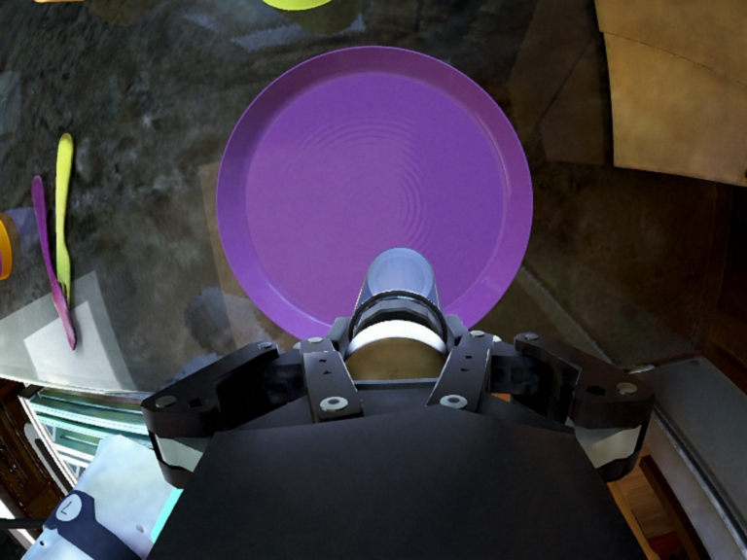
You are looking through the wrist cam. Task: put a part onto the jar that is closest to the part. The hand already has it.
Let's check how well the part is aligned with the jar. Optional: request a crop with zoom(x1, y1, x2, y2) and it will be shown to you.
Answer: zoom(310, 260, 470, 420)
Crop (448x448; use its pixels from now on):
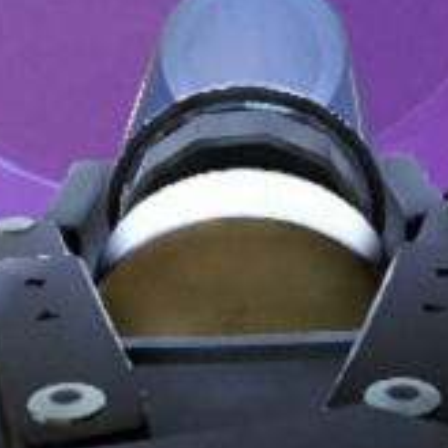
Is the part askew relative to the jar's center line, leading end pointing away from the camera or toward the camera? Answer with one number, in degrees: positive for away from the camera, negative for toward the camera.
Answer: 0
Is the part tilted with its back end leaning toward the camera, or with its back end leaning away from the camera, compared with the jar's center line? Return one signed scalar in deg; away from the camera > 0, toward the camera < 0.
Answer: 0
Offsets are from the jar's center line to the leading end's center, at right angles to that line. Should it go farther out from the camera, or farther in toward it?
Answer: Farther in toward the camera, 5.5 mm.
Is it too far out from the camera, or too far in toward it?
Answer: Too far out from the camera, 5.5 mm.
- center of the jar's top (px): x=244, y=249
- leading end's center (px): x=243, y=305
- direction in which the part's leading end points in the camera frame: [0.06, -0.33, 0.94]
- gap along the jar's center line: 6.5 mm
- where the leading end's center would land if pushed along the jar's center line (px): x=244, y=281
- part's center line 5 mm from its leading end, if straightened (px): x=242, y=324
